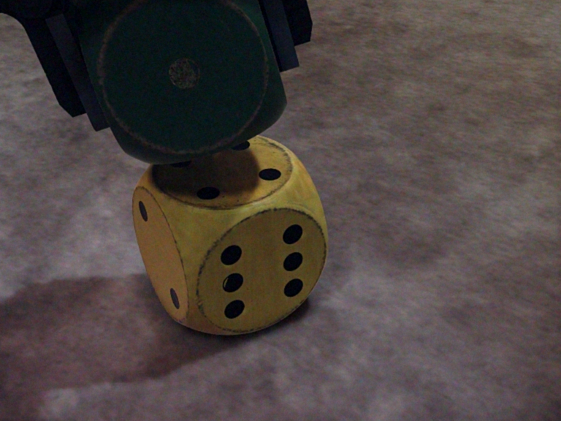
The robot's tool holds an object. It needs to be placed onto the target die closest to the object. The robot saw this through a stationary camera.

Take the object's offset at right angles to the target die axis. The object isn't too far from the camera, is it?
No, it isn't.
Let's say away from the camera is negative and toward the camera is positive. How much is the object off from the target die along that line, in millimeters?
+2.0 mm
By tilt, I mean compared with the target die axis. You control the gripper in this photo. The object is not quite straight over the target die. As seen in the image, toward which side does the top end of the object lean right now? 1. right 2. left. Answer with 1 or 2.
2
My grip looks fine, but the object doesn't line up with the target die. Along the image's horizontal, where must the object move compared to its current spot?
To the right of it.
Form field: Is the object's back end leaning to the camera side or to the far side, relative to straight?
The back end leans 12.8° to the far side.
